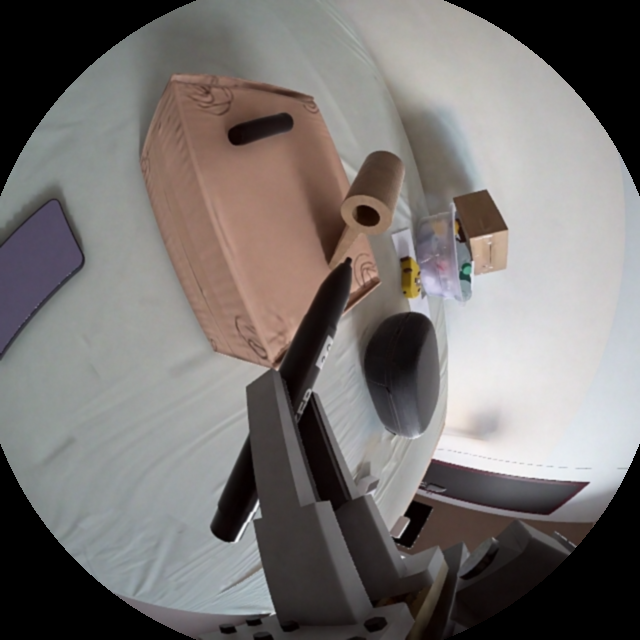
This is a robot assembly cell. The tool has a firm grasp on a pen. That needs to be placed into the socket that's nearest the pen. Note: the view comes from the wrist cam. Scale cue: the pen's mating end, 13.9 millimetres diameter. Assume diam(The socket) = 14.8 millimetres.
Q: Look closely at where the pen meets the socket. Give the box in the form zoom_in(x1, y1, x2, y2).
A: zoom_in(260, 170, 460, 370)
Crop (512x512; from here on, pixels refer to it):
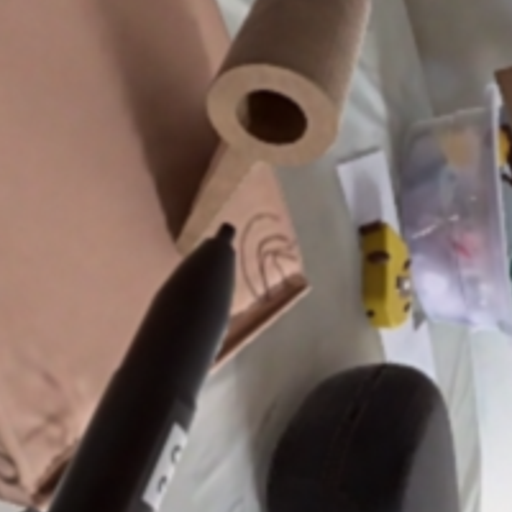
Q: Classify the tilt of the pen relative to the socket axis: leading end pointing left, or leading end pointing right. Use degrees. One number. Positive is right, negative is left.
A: 2
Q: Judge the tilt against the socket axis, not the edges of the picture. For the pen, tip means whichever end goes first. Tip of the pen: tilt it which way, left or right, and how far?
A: 2° to the left
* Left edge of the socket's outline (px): [236, 105]
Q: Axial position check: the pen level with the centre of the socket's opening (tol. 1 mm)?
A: No
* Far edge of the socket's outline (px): [261, 141]
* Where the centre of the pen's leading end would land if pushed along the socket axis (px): [261, 143]
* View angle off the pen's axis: 51°
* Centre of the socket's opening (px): [271, 118]
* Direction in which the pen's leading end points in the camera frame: [0.38, -0.85, 0.37]
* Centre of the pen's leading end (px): [230, 223]
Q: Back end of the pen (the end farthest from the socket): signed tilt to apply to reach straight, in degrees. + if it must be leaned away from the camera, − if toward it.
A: 3°
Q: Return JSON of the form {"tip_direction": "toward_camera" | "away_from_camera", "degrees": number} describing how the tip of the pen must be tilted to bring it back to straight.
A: {"tip_direction": "toward_camera", "degrees": 3}
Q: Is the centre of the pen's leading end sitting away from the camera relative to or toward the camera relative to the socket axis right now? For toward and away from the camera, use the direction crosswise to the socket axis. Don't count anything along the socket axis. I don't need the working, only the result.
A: Away
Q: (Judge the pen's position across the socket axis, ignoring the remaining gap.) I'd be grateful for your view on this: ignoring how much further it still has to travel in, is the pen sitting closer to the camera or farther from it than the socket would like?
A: farther
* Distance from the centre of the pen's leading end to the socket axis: 7.9 mm
